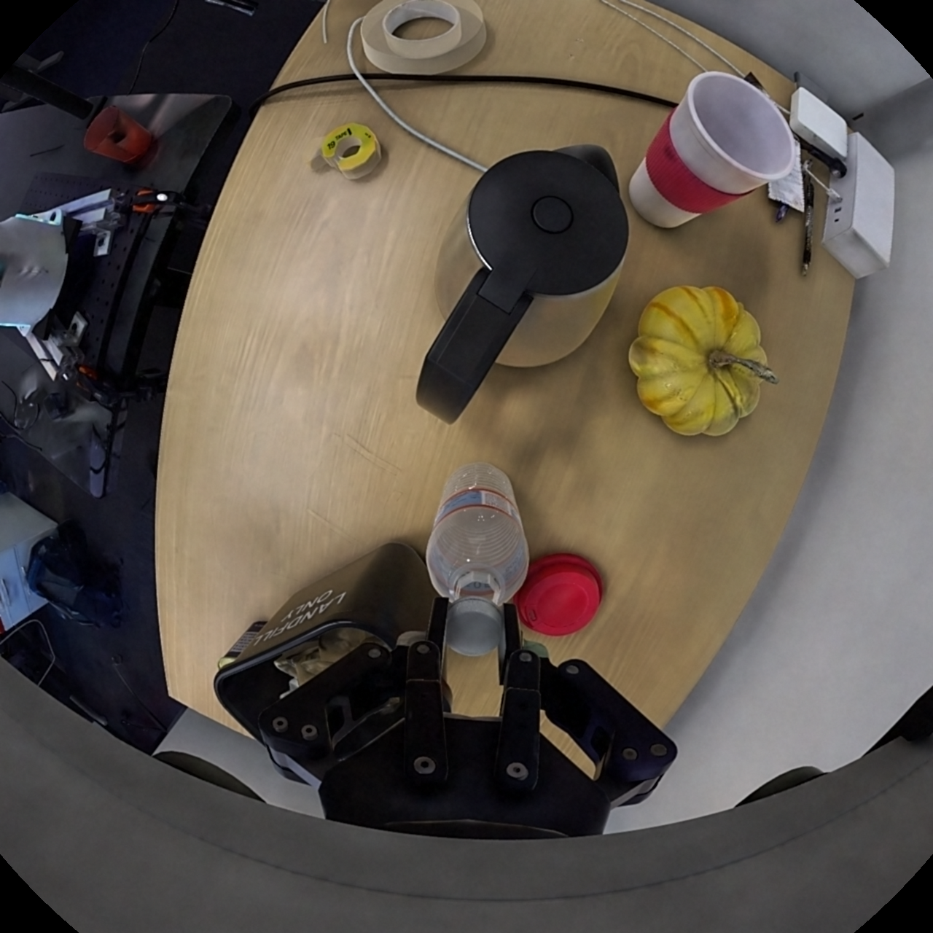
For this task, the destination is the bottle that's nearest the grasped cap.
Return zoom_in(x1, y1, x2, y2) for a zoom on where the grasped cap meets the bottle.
zoom_in(410, 550, 510, 650)
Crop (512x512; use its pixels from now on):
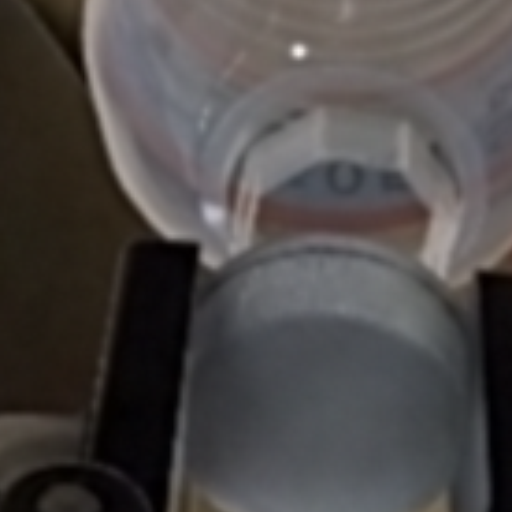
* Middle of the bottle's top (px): (342, 245)
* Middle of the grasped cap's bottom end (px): (324, 357)
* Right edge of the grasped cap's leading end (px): (475, 360)
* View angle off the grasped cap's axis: 35.3°
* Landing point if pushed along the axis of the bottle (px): (327, 268)
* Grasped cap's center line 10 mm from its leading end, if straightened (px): (323, 418)

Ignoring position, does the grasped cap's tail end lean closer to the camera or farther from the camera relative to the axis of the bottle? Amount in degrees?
0.9° farther

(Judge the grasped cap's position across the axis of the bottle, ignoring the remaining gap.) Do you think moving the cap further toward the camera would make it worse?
No

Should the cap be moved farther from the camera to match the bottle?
No

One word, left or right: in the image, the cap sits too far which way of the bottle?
left

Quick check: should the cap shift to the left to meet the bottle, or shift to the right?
It should shift to the right.
